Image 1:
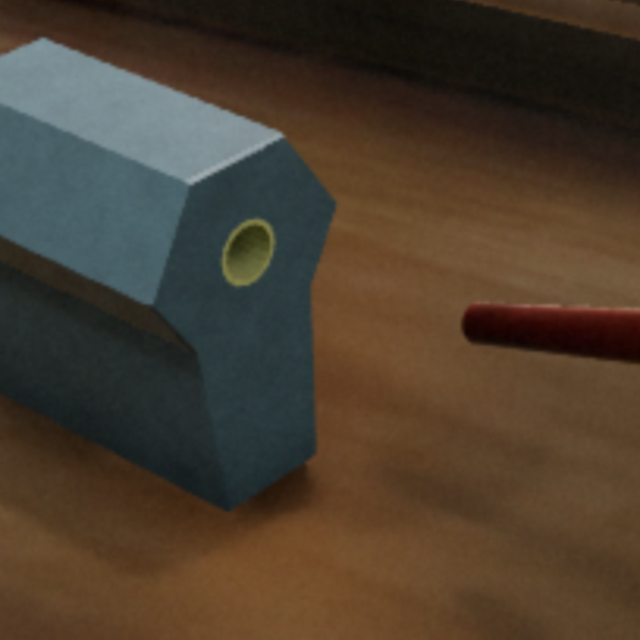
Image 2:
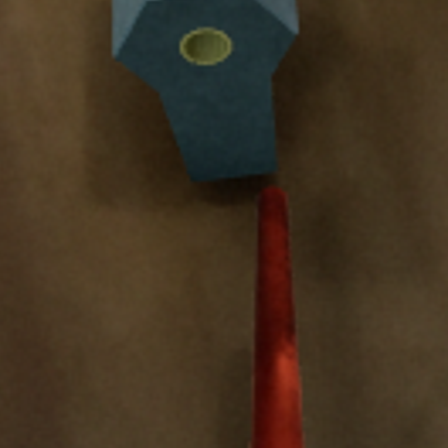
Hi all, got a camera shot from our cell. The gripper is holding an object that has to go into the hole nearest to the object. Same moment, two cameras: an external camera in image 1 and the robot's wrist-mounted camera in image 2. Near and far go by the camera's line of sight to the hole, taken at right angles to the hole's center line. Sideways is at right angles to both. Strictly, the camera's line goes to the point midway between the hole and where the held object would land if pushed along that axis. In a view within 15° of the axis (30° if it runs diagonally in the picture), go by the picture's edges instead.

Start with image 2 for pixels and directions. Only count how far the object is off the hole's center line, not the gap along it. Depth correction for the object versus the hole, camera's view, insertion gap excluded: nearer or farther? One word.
nearer
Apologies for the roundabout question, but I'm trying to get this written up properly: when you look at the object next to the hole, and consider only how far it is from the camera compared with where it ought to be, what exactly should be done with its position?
Move it closer to the camera
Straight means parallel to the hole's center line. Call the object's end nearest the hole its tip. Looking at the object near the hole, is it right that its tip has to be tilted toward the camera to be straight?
Yes
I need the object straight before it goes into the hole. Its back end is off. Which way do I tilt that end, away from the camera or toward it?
Away from the camera.
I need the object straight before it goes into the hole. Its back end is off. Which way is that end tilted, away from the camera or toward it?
Toward the camera.
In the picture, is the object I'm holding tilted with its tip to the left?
No
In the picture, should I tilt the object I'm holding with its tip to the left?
Yes
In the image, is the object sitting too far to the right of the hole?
Yes
